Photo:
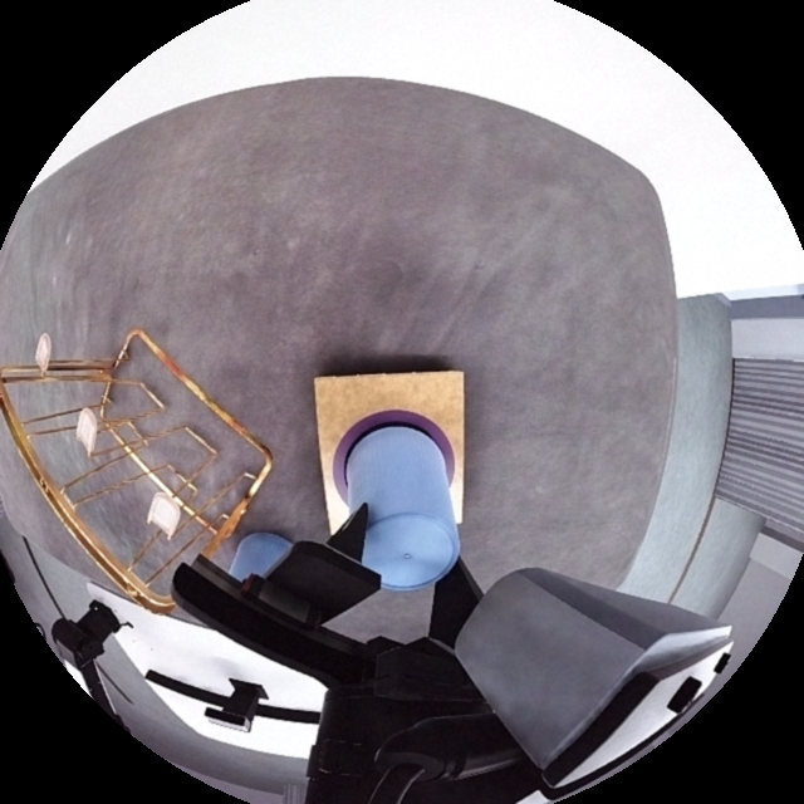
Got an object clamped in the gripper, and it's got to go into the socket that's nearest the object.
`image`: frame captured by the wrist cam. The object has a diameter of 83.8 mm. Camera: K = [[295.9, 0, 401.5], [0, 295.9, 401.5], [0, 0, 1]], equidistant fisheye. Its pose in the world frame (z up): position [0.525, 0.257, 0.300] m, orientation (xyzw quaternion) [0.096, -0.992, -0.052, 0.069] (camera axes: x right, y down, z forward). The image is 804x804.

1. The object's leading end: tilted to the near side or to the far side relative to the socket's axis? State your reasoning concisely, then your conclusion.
If it were straight, the object would be seen about 22° from end-on
It's seen about 25° from end-on
Its rear end leans 25 - 22 = 3° to the far side, so its leading end points to the near side
=> Near side

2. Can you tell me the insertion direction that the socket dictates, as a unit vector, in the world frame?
[0.00, 0.00, -1.00]

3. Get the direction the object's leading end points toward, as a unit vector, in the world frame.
[-0.04, -0.08, -1.00]

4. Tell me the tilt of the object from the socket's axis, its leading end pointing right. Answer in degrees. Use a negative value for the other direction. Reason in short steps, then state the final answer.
Leading end at (396, 473)
50 mm back along its center line: (400, 503)
If it were straight, that would be at (404, 499)
The difference has a component of 5.3 px left
At about 1.45 px/mm, that's 5.3 / 1.45 = 3.7 mm
Its rear end leans asin(3.7 / 50) = 4° that way, so its leading end points right
=> 4

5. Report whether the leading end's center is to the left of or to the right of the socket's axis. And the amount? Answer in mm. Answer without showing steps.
Right, 0.4 mm

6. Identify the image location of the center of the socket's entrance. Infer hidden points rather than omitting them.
(395, 471)

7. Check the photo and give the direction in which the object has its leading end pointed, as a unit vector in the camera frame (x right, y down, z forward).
[-0.07, -0.19, 0.98]

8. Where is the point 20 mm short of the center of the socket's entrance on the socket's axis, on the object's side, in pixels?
(397, 479)

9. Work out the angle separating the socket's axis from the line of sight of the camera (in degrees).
21°

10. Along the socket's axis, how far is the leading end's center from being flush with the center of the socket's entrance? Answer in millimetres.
Hard to tell from this far: roughly 0 to 11 mm. A closer look would help.

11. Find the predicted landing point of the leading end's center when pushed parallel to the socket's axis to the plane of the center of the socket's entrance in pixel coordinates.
(395, 472)
